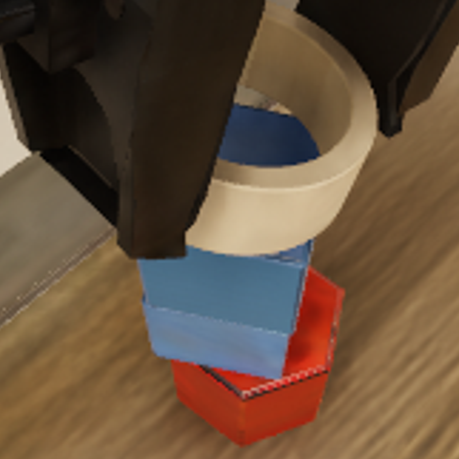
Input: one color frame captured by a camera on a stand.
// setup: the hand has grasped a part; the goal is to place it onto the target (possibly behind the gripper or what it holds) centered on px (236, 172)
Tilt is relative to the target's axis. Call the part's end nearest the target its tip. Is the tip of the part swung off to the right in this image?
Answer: No.
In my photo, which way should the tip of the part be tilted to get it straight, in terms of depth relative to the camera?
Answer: Away from the camera
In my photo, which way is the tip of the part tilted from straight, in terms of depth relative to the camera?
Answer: Toward the camera
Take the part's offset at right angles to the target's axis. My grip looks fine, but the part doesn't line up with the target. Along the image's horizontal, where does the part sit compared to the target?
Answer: To the left of it.
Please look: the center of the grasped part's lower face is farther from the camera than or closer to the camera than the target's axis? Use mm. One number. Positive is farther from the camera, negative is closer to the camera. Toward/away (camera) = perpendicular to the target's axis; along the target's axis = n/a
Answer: -1.3
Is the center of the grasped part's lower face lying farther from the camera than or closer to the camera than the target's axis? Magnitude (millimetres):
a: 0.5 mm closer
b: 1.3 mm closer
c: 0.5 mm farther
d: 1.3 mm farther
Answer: b
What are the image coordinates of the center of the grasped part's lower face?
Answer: (224, 153)
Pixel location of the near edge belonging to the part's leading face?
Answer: (228, 256)
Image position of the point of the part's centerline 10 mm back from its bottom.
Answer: (238, 107)
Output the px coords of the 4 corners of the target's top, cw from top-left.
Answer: (172, 86), (338, 121), (307, 267), (124, 229)
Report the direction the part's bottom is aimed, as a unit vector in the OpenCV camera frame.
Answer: [-0.29, 0.54, 0.79]
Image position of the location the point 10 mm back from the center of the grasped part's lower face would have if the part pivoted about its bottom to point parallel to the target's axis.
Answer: (224, 113)
